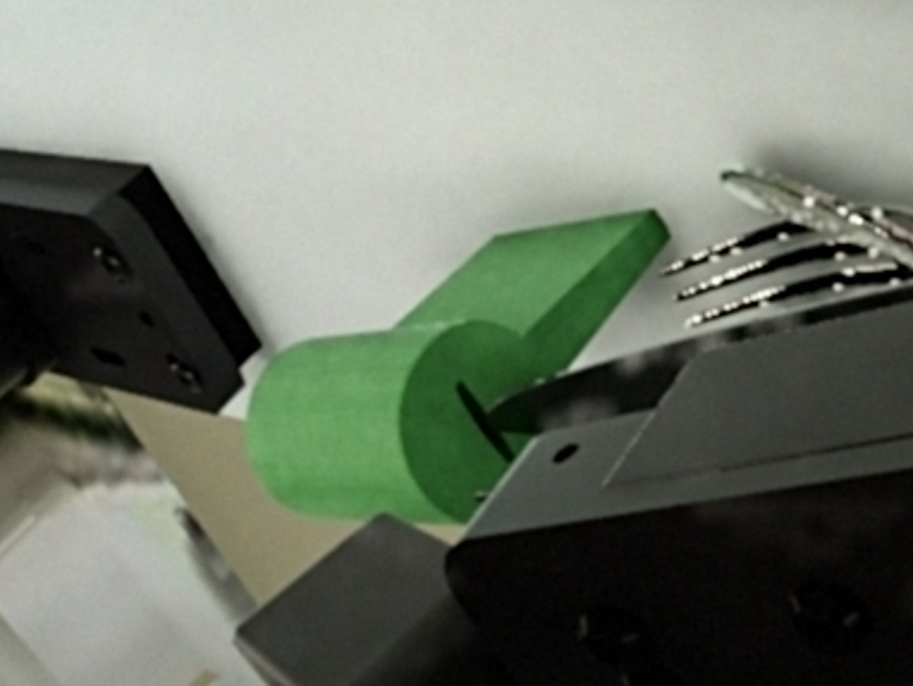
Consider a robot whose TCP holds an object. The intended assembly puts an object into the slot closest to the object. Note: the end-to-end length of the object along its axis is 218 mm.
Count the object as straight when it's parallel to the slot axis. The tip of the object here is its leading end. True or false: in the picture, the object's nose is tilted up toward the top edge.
False

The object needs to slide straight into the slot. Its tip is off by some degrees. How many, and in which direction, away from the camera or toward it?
6 degrees, toward the camera.

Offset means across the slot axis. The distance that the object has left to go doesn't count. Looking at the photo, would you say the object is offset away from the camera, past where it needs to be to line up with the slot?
No

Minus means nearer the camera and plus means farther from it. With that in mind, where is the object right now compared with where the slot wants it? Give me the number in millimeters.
-2 mm
